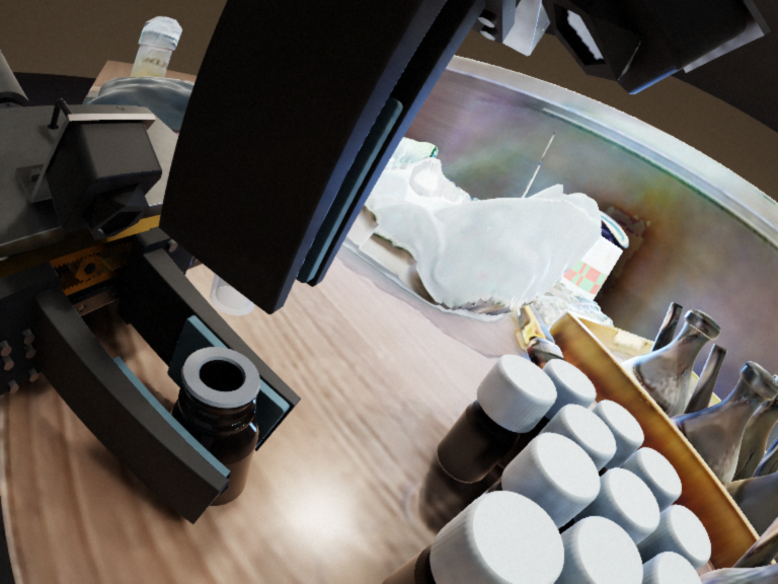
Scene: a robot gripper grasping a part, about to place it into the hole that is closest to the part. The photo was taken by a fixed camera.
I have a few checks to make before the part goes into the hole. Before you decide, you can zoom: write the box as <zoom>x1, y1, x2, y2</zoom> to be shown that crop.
<zoom>100, 280, 280, 460</zoom>
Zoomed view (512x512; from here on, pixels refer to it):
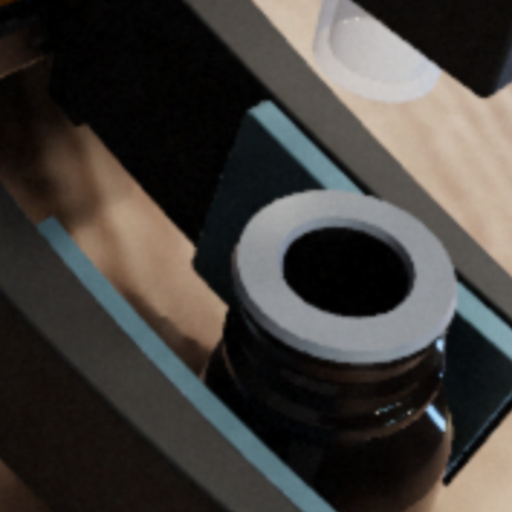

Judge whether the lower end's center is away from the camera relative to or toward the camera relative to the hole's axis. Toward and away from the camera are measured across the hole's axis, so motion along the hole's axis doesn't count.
away

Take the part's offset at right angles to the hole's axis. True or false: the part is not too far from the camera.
False

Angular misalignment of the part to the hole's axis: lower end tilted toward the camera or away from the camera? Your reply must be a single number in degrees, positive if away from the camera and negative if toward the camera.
2

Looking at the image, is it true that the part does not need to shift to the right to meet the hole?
No

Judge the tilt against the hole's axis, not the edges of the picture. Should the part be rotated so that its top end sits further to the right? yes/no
no

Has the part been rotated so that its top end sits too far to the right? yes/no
yes

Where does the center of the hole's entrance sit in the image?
[347, 265]

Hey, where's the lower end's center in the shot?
[375, 60]

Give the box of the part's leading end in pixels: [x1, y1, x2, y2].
[311, 19, 438, 104]

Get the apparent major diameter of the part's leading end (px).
132 px

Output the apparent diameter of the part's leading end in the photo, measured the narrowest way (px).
78 px

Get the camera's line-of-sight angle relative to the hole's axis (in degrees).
45°

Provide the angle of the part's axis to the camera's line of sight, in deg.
54°

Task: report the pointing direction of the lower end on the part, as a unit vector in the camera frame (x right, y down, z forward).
[-0.46, 0.79, 0.41]

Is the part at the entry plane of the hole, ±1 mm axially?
no

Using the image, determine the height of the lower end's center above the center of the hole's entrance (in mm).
17.6 mm

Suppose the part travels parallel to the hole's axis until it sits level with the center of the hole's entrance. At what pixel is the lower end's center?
[341, 228]

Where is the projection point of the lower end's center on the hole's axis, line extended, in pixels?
[381, 94]
